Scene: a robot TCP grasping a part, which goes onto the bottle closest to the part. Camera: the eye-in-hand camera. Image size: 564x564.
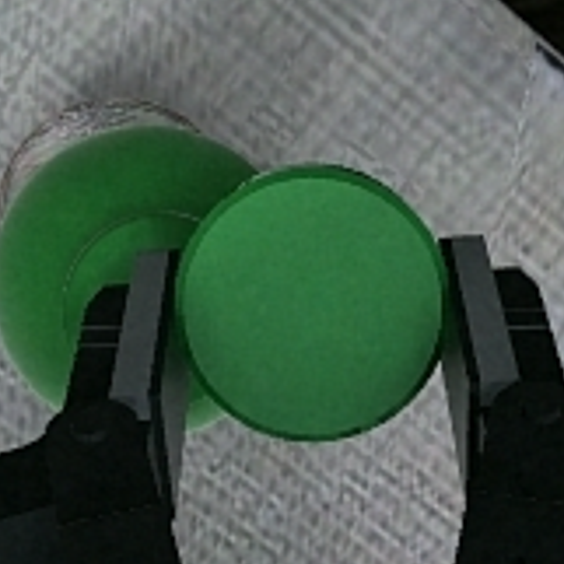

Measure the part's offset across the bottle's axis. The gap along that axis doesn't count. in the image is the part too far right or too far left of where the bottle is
too far right
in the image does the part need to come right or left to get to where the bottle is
left
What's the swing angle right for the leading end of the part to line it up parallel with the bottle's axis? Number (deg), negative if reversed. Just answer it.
-9
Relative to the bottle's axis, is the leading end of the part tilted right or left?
right
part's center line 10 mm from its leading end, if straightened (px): [323, 298]
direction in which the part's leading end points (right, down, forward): [0.02, -0.05, 1.00]
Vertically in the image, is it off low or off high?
High
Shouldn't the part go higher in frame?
No
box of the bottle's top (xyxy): [64, 217, 257, 410]
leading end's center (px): [312, 290]
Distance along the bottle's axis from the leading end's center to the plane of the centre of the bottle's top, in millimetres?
Can't tell exactly when looking along the axis: about 20 to 44 mm. A look from the side would help.
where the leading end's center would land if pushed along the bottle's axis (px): [289, 273]
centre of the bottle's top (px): [162, 313]
